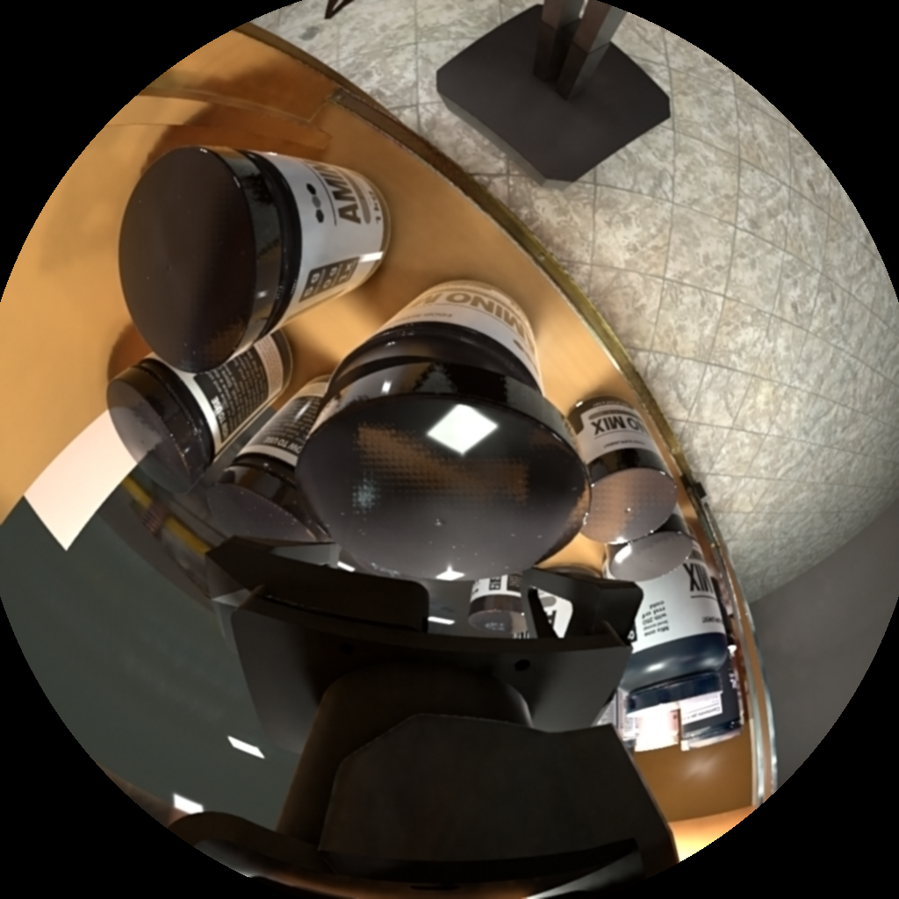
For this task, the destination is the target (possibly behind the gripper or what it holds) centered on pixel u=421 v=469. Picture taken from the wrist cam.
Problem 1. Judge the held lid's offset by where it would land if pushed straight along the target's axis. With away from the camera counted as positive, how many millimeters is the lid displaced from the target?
-3.7 mm

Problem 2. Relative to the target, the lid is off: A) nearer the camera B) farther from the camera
A

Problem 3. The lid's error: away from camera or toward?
Toward the camera.

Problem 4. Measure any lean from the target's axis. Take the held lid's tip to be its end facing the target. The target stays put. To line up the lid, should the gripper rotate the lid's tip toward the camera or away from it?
Rotate the tip 4° away from the camera.

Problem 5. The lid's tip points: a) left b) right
a

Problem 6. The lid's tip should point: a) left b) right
b

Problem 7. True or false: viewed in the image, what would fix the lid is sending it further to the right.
False

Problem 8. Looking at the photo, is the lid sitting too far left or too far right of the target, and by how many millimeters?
Too far right, 11.9 mm

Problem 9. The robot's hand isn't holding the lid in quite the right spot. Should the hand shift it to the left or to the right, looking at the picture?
It should shift it to the left.
